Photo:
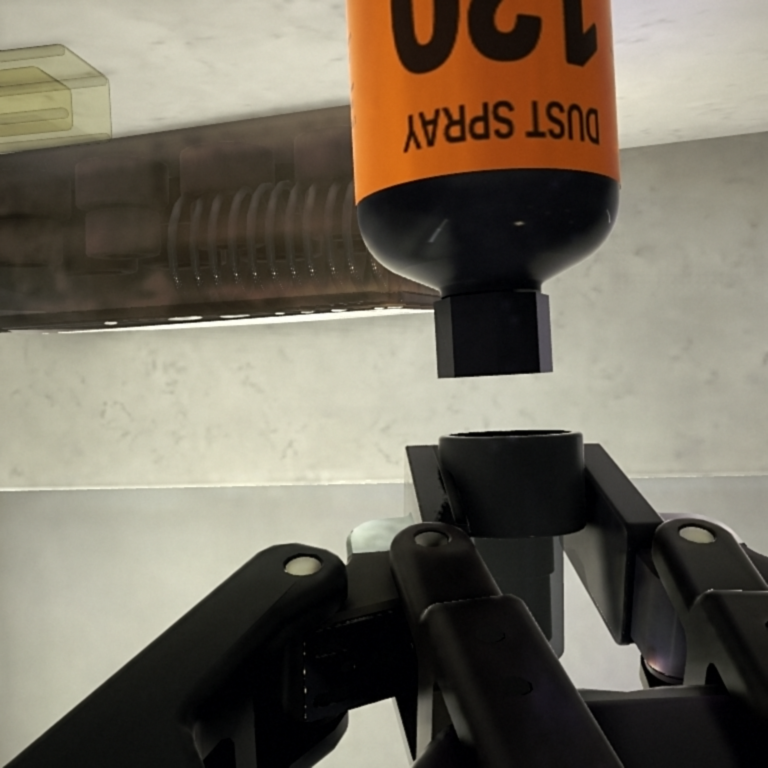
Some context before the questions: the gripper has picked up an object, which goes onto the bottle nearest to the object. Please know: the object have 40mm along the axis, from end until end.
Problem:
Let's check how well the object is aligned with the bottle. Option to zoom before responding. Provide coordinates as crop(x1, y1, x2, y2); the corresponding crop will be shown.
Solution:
crop(330, 350, 700, 720)
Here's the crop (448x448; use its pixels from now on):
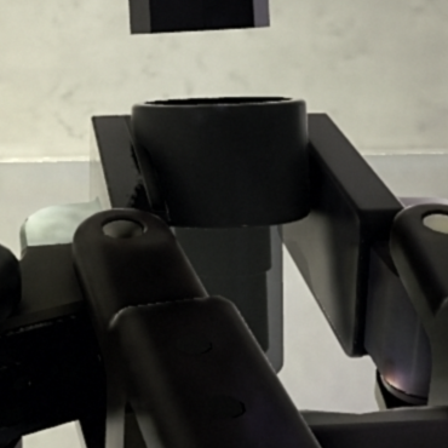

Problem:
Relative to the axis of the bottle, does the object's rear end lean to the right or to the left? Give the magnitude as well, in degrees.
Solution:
left, 1 deg

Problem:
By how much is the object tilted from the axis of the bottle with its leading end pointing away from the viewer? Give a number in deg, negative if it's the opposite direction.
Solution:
1

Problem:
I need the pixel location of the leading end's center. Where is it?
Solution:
x=217, y=100

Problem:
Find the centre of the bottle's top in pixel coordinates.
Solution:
x=199, y=30

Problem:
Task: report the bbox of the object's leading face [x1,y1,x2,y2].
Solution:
[131, 96, 306, 106]

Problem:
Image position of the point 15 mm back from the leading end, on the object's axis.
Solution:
x=221, y=200

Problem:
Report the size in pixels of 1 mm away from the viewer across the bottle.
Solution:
0.1

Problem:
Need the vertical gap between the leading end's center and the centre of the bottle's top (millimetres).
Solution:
11 mm

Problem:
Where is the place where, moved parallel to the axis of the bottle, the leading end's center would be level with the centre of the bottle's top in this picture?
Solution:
x=213, y=30

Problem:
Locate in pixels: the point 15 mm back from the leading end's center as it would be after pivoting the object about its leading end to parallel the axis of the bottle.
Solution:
x=223, y=200
